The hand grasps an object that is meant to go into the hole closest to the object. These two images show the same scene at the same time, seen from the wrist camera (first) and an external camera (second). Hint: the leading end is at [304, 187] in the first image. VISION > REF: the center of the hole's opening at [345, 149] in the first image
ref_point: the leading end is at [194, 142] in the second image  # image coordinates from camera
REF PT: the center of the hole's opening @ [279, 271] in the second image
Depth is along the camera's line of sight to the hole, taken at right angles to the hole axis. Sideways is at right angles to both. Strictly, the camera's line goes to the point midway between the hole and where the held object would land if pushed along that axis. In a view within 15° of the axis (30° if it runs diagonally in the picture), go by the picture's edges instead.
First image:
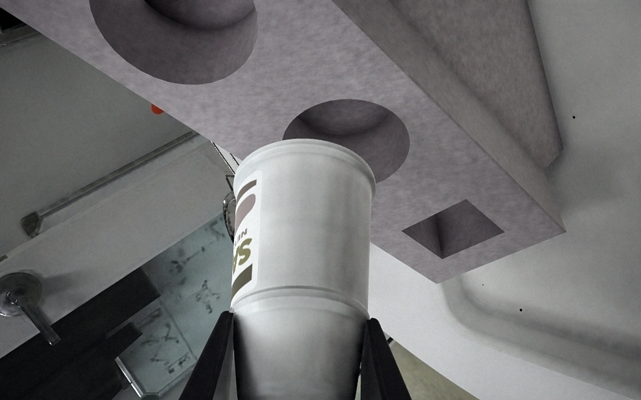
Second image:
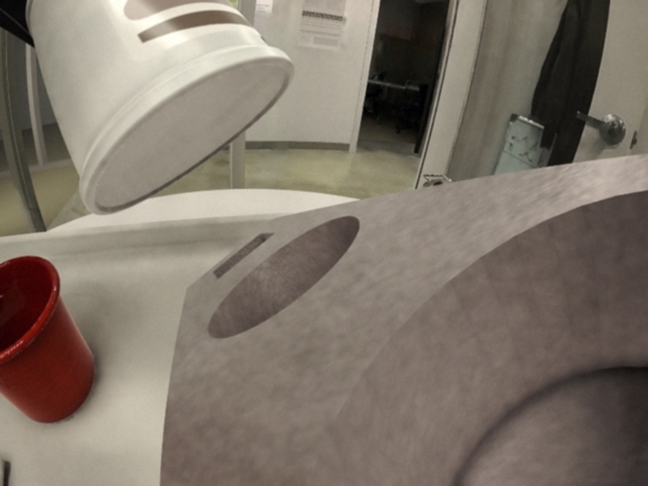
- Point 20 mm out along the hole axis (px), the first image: [347, 187]
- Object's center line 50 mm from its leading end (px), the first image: [300, 334]
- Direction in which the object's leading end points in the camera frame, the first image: [0.00, -0.79, 0.61]
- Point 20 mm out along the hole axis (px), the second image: [234, 212]
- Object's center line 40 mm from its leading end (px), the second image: [112, 11]
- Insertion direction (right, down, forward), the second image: [0.56, 0.79, 0.26]
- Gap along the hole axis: 35.4 mm
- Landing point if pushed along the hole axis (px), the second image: [302, 290]
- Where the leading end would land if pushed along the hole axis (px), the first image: [307, 114]

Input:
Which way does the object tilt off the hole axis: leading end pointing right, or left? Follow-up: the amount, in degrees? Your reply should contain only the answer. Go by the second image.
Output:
Left, 1°

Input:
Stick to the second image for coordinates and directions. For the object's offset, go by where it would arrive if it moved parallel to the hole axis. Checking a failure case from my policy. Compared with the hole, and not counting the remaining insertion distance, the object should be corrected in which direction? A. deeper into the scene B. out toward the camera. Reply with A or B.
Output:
A

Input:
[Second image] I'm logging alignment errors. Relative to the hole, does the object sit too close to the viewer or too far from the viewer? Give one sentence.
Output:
It sits too close to the viewer.

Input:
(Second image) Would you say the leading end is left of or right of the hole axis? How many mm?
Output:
Right, 1.6 mm

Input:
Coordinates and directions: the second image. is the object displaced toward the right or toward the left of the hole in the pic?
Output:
toward the right

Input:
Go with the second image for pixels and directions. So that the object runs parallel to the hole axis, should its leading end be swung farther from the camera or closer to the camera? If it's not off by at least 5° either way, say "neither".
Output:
neither
